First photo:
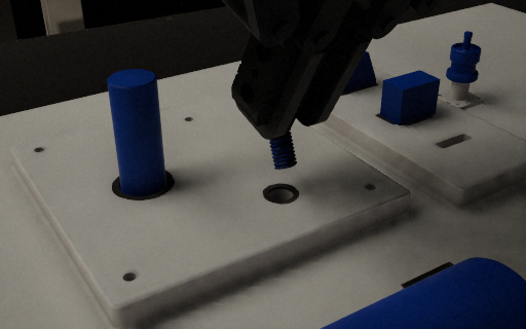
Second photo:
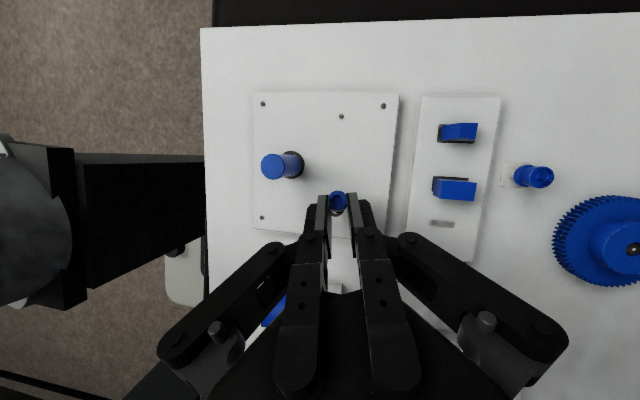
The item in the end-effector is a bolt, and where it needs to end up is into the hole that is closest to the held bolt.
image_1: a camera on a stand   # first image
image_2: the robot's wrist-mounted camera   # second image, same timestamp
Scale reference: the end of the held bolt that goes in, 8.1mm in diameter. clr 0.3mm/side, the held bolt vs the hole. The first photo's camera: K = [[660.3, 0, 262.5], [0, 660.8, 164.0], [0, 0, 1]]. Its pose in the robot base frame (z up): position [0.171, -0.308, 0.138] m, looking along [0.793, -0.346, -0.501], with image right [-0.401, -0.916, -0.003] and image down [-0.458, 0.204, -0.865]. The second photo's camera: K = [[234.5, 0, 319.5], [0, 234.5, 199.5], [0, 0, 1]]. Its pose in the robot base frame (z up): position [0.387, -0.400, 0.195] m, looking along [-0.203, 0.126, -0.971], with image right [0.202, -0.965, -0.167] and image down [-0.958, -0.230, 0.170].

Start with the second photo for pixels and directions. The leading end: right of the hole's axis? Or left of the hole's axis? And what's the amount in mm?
3.7 mm right
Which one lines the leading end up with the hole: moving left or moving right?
Left
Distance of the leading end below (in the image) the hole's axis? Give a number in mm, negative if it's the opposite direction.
-2.1
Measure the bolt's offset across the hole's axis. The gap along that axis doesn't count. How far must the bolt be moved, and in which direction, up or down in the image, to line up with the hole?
2.1 mm down
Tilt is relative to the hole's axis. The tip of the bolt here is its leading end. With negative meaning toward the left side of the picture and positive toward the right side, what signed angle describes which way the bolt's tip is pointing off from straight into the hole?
-2°
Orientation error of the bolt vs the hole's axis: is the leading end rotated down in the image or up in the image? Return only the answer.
Down
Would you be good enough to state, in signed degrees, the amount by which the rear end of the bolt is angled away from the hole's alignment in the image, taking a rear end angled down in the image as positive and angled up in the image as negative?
-23°
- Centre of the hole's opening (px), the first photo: (280, 193)
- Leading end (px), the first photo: (285, 166)
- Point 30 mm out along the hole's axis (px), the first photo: (281, 115)
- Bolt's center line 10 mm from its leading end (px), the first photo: (280, 138)
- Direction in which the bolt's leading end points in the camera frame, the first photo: [0.20, 0.96, 0.17]
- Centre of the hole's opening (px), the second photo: (335, 208)
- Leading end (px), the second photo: (339, 208)
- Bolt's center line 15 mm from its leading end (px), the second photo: (338, 204)
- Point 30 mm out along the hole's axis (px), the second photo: (331, 218)
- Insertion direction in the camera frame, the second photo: [0.17, -0.17, 0.97]
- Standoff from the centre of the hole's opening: 8.6 mm
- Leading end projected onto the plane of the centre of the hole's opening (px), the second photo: (340, 206)
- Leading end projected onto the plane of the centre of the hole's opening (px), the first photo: (285, 187)
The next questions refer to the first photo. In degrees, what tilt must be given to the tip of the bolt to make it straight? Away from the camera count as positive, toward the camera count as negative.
+19°
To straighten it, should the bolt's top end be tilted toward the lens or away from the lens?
Toward the lens, 19 degrees.
